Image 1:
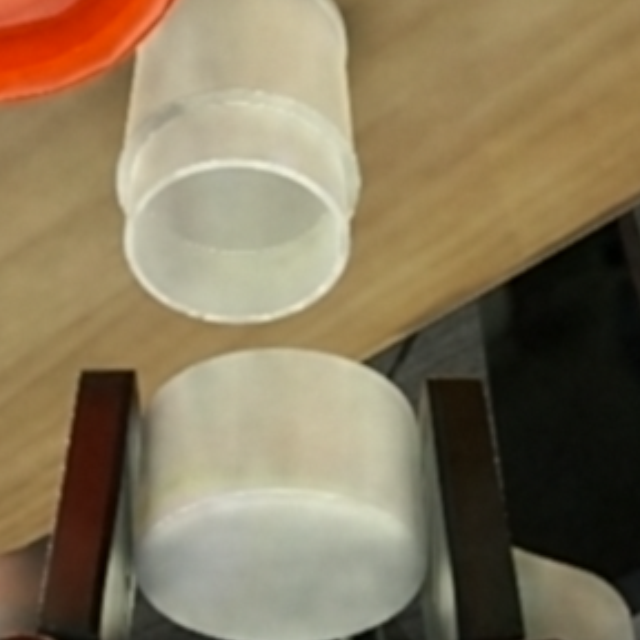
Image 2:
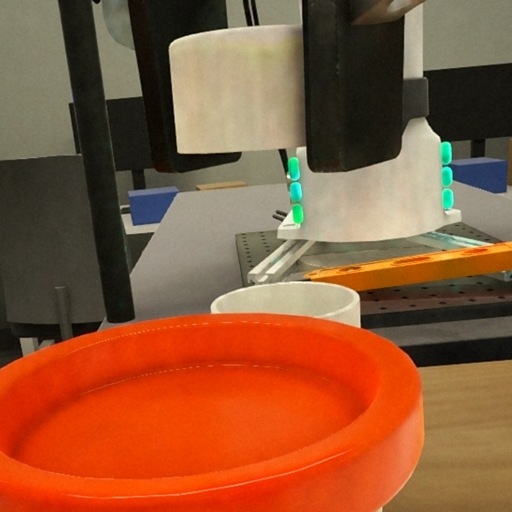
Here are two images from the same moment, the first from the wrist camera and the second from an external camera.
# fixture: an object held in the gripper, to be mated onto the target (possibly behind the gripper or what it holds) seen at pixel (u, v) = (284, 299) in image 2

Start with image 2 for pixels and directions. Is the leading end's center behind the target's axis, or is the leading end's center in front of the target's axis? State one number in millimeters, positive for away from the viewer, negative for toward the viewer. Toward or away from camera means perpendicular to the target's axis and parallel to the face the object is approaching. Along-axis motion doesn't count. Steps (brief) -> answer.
Image 2: leading end at [261, 147], target at [284, 299]
Image 1: leading end at [278, 437], target at [236, 247]
Let g be the gap along the axis, d the offset away from image 2's camera, and s the offset to the right in image 2
s ≈ -2.5 mm
In image 2 it looks 29.7 mm out along the axis: 0.96 g + 0.28 d = 29.7
In image 1 it looks 5.7 mm across the axis (right is positive): 0.65 d - 0.76 s = 5.7
Solving: g = 29.2 mm, d = 5.8 mm
Answer: 5.8

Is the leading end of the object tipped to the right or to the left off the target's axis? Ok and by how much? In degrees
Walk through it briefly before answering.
Leading end at [261, 147]
20 mm back along its center line: [255, 35]
If it were straight, that would be at [254, 35]
The difference has a component of 1.3 px to the right
At about 5.42 px/mm, that's 1.3 / 5.42 = 0.2 mm
Its rear end leans asin(0.2 / 20) = 1° that way, so its leading end points to the left
Answer: left, 1°

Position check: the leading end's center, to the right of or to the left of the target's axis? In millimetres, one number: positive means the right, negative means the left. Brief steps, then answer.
Leading end at [261, 147], target at [284, 299]
Gap along the axis ≈ 29.2 mm
Pushed straight on, it lands at [271, 292]
Its miss has a component of 12.3 px to the left
Scale that way ≈ 4.91 px/mm
Offset = 12.3 / 4.91 = 2.5 mm
Answer: -2.5

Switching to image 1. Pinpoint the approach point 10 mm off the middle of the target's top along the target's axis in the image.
[234, 301]

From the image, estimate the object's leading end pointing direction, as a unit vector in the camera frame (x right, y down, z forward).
[-0.03, -0.70, 0.71]

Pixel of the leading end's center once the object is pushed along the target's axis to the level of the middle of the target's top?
[278, 264]

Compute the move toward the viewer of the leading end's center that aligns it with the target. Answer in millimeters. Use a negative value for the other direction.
3.0

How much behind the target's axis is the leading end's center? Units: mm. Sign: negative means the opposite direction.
3.0
